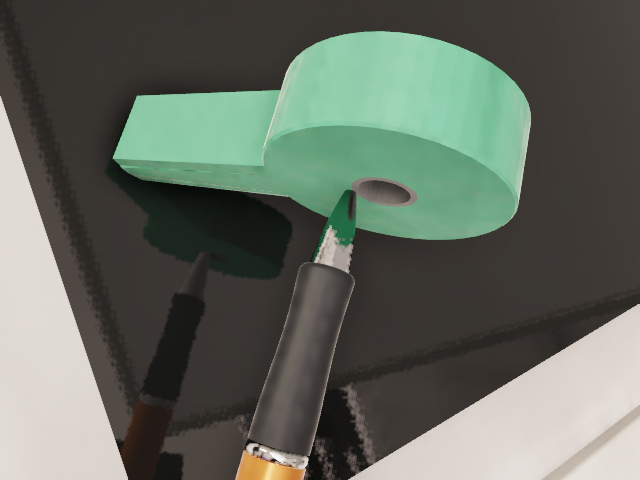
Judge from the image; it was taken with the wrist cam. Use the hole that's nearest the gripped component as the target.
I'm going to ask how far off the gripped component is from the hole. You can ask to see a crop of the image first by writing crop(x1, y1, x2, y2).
crop(270, 130, 460, 320)
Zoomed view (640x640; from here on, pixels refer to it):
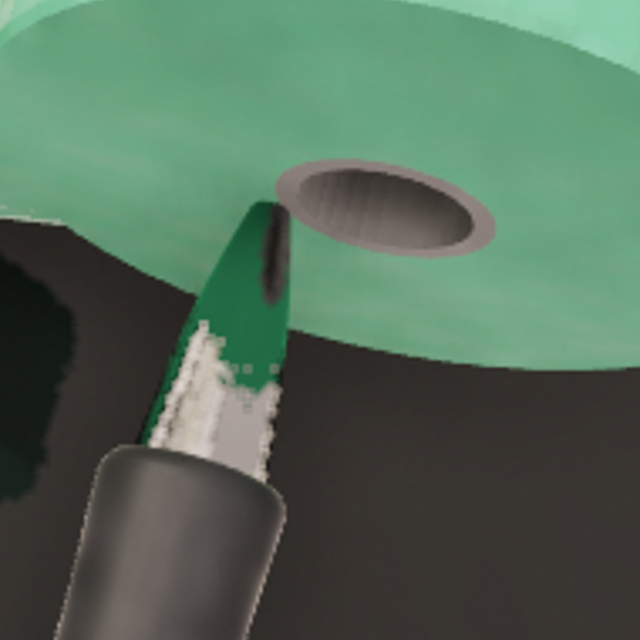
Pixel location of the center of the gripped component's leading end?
(272, 208)
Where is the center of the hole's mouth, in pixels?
(384, 210)
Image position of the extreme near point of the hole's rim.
(395, 175)
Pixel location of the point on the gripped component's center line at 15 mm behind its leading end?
(209, 429)
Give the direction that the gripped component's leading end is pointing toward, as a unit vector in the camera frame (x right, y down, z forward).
[0.27, -0.93, 0.26]
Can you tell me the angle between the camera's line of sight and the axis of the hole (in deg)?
67 deg
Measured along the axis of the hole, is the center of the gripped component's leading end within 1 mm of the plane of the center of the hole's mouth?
Yes
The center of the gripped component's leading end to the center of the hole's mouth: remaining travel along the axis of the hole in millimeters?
0 mm
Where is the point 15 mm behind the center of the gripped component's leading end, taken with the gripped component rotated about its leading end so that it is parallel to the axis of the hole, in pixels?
(217, 429)
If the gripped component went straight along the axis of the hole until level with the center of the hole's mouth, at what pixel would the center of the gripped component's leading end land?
(273, 204)
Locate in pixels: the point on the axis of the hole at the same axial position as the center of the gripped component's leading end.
(383, 215)
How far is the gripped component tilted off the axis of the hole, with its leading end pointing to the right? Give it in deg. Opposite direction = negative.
+2
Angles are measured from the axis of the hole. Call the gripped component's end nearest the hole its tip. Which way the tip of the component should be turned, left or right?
It should be turned to the left.
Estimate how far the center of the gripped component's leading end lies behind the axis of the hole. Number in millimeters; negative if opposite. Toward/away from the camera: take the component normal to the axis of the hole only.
+3
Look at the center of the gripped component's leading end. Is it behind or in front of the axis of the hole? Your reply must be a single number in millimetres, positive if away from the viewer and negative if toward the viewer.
+3
